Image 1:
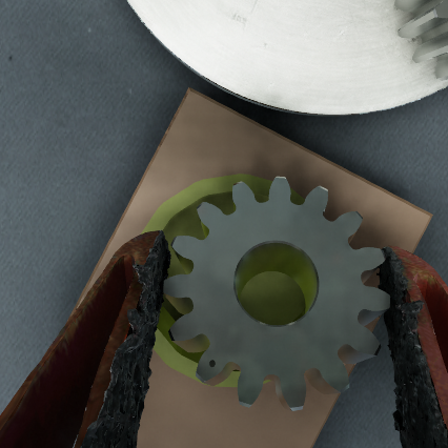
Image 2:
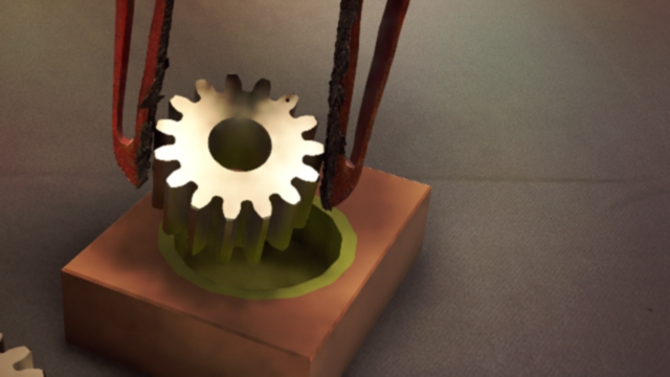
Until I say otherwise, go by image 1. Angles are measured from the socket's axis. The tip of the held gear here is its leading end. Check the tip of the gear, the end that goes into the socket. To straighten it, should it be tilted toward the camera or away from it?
Toward the camera
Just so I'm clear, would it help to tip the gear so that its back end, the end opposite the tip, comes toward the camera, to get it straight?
No
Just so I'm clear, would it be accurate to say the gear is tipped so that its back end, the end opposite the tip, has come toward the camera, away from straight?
Yes
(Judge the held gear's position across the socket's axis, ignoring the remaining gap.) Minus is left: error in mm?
7.1 mm
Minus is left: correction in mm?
-7.1 mm
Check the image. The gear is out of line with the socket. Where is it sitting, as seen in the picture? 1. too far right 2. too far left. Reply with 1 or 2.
1
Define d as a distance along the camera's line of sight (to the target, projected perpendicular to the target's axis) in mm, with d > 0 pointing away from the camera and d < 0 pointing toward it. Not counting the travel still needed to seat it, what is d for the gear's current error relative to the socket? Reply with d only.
3.3
